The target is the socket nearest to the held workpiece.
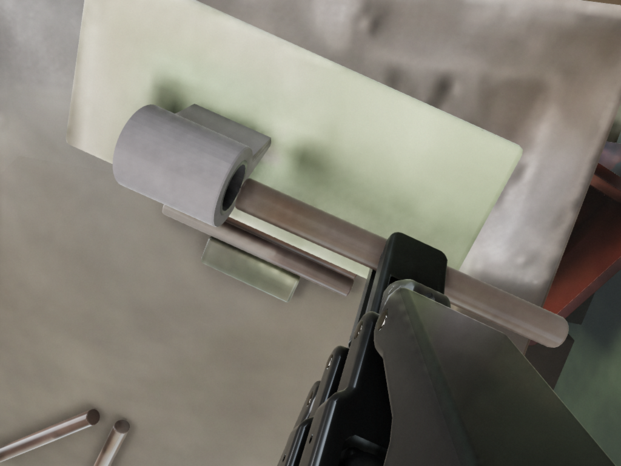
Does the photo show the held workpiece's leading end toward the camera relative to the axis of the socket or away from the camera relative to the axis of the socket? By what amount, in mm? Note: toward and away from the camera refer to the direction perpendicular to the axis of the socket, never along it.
Away, 2.2 mm
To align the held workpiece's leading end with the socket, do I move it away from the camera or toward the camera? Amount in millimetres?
Toward, 2.2 mm
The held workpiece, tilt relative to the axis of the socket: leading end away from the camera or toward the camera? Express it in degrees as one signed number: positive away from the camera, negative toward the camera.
-1
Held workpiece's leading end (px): (241, 192)
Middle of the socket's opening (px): (234, 188)
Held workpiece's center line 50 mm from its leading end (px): (368, 249)
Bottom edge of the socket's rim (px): (223, 211)
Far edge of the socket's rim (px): (239, 190)
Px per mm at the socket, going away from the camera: 0.7
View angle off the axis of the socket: 77 degrees
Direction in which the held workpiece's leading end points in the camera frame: [-0.91, -0.41, -0.02]
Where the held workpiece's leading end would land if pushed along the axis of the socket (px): (234, 189)
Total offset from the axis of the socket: 2.2 mm
